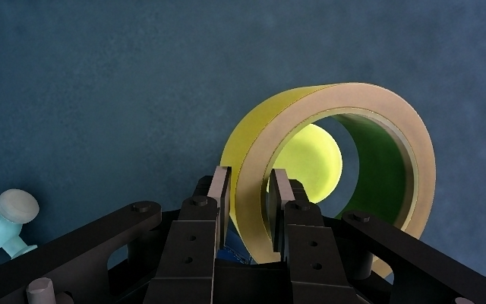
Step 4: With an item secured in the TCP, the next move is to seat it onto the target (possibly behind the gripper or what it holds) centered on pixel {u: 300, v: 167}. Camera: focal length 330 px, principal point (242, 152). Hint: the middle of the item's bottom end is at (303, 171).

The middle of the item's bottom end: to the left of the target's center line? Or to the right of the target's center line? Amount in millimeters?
0.4 mm right
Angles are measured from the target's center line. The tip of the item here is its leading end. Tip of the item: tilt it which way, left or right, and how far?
19° to the right
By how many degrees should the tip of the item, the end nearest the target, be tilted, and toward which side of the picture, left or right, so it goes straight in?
19° to the right
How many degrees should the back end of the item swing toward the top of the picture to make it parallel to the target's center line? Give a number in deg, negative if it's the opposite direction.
6
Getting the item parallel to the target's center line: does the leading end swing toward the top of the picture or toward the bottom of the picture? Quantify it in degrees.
6 degrees down
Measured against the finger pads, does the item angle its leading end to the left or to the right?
Left
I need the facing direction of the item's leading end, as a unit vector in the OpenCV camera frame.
[-0.21, -0.15, 0.97]
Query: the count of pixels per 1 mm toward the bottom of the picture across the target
1.5
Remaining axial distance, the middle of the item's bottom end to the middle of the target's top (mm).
Hard to tell when looking along the axis: roughly 13 to 37 mm. A side view would help.
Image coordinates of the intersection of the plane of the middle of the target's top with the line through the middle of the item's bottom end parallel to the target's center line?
(301, 168)
